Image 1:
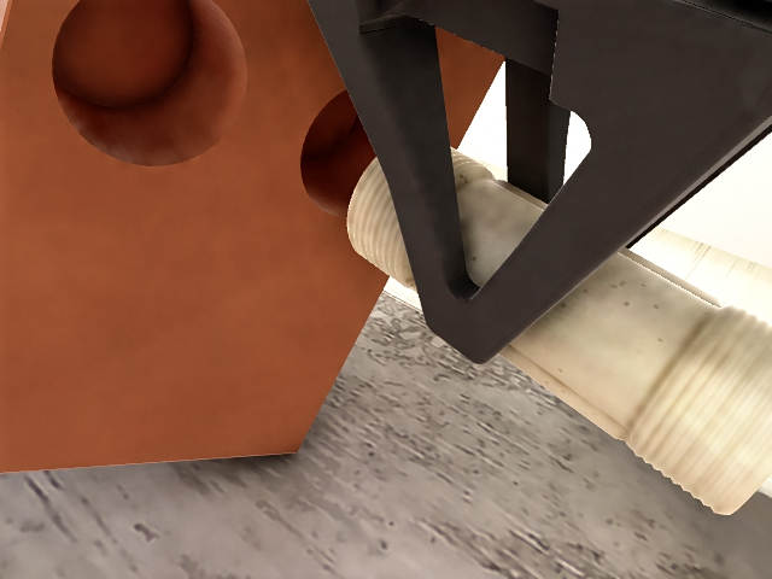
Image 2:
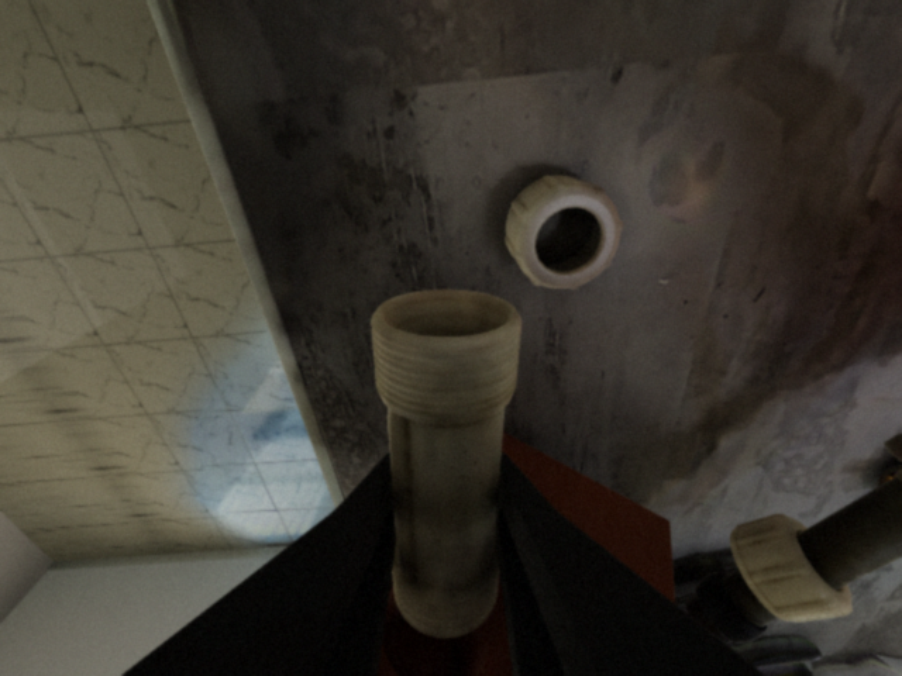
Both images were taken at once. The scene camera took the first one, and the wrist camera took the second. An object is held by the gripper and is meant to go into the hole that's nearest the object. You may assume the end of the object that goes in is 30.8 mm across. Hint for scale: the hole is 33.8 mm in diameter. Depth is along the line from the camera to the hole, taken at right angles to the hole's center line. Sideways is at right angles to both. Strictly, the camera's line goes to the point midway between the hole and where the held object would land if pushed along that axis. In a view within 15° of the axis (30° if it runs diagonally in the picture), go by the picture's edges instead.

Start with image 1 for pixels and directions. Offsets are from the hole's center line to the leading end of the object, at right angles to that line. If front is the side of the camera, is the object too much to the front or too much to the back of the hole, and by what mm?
Too much to the back, 3.6 mm.
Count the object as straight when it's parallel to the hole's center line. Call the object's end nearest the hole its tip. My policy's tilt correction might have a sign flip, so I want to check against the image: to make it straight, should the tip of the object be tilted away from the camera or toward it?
The tip should be tilted away from the camera.
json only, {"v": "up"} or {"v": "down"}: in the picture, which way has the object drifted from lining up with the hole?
{"v": "down"}
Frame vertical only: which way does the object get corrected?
Toward the top
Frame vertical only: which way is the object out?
Toward the bottom
